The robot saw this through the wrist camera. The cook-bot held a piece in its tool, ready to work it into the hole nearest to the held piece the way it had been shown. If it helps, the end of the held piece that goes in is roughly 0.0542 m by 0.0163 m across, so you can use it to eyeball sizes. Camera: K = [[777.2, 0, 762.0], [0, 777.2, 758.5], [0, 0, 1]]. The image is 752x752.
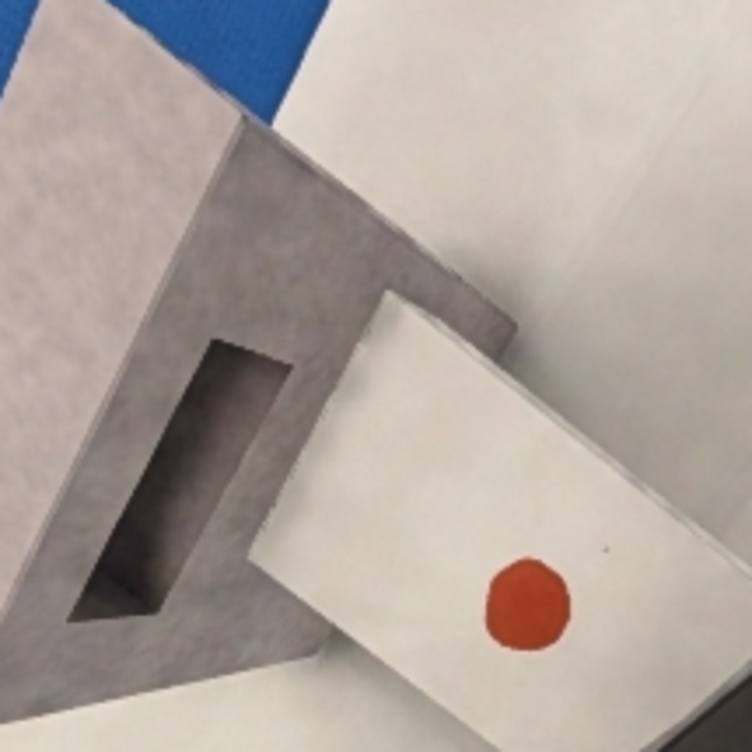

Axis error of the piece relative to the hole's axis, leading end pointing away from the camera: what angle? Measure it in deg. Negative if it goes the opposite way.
4
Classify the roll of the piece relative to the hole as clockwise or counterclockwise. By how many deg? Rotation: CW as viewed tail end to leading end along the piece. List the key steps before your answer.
Across its leading end, its midline runs from (276, 556) to (413, 303)
Matched to the hole, that would run from (275, 556) to (414, 304)
So it's rolled about 1° counterclockwise
Final answer: 1° counterclockwise
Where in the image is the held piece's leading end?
(341, 436)
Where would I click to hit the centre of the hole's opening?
(181, 492)
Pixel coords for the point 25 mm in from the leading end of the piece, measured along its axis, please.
(451, 521)
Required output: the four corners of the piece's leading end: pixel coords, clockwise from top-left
(386, 287), (437, 318), (305, 557), (244, 556)
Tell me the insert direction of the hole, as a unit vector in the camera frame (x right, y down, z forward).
[-0.78, -0.61, -0.12]
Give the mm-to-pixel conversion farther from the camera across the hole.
3.7
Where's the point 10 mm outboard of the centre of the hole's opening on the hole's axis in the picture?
(229, 527)
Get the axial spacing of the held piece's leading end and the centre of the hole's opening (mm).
15.2
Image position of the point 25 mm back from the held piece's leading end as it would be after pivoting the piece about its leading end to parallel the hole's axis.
(453, 524)
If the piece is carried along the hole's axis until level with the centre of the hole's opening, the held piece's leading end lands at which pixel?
(271, 381)
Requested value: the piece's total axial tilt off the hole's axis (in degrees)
4
